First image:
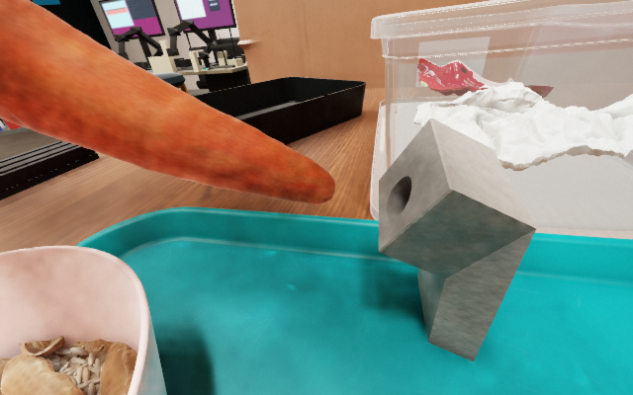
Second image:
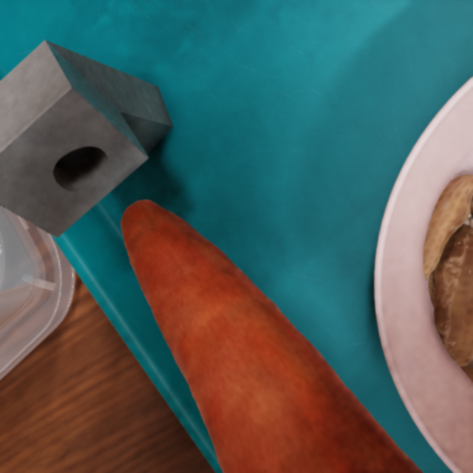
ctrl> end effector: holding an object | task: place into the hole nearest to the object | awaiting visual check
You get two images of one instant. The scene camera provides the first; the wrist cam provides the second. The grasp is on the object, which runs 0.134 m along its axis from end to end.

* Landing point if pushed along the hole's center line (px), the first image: (391, 218)
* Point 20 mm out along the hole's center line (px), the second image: (107, 220)

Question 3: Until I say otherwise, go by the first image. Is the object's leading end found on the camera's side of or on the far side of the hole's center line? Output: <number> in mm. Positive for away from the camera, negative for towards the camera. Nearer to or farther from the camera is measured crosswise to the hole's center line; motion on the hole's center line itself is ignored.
-2.0
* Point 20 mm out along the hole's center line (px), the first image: (339, 170)

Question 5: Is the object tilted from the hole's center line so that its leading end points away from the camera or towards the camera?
Away

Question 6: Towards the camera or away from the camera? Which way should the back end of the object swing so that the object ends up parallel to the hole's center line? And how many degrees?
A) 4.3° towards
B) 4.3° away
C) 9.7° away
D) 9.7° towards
B
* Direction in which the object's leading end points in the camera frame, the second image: [-0.48, -0.59, 0.66]
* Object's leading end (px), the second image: (135, 208)
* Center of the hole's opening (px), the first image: (398, 197)
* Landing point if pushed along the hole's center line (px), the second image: (109, 162)

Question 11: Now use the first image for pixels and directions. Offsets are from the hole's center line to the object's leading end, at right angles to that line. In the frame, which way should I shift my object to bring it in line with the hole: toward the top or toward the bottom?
top

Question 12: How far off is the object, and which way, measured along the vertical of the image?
6.6 mm toward the bottom
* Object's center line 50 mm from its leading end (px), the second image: (240, 372)
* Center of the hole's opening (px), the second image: (82, 169)
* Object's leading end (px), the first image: (334, 193)
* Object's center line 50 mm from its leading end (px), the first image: (150, 115)

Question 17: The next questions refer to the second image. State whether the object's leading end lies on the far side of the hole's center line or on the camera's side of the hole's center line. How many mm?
Far side, 1.7 mm

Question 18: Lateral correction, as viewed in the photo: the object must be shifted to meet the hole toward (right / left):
Left
